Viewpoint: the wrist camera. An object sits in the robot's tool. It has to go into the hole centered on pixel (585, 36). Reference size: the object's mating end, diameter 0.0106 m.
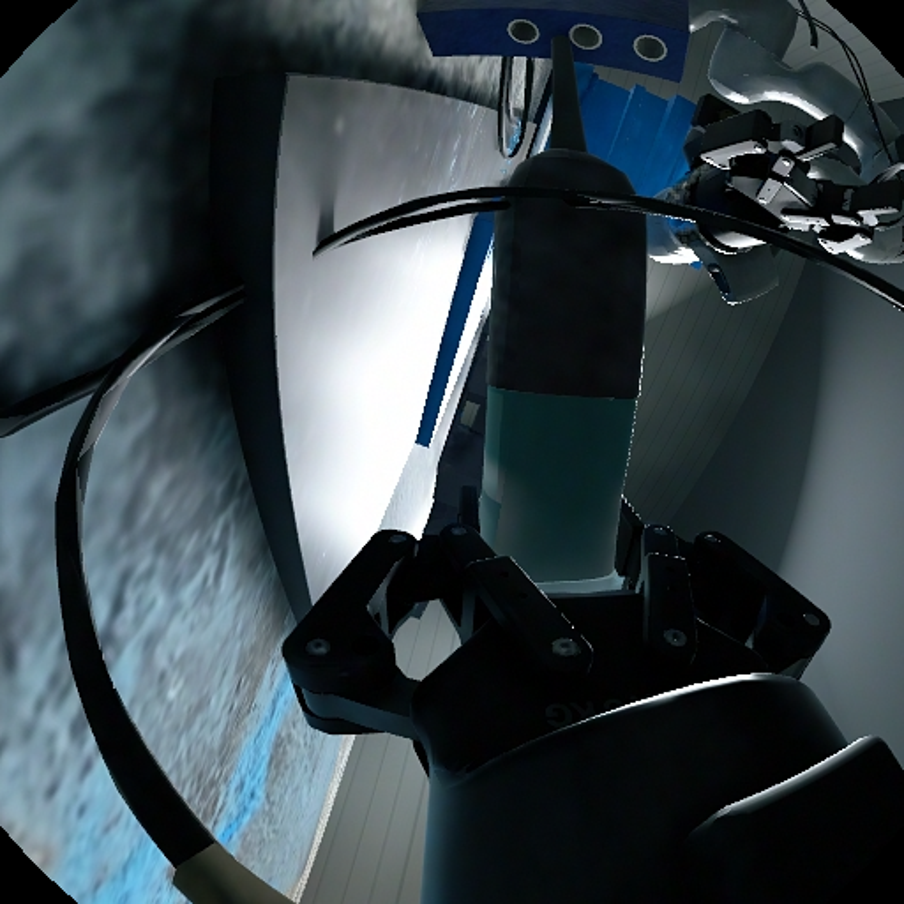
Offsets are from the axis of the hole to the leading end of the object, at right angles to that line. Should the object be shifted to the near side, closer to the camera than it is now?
Yes
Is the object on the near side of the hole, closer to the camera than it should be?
No
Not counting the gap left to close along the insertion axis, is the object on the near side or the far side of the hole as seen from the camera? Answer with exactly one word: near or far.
far
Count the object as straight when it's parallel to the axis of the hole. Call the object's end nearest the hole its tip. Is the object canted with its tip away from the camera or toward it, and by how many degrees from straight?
Tip toward the camera, 15°
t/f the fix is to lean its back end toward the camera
true
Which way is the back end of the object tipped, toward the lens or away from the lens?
Away from the lens
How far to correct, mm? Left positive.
-8.4 mm
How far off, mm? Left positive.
8.4 mm
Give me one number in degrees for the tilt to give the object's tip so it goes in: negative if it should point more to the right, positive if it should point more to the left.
-17°
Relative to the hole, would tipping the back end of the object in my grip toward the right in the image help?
No
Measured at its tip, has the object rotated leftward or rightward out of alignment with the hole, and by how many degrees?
Leftward, 17°
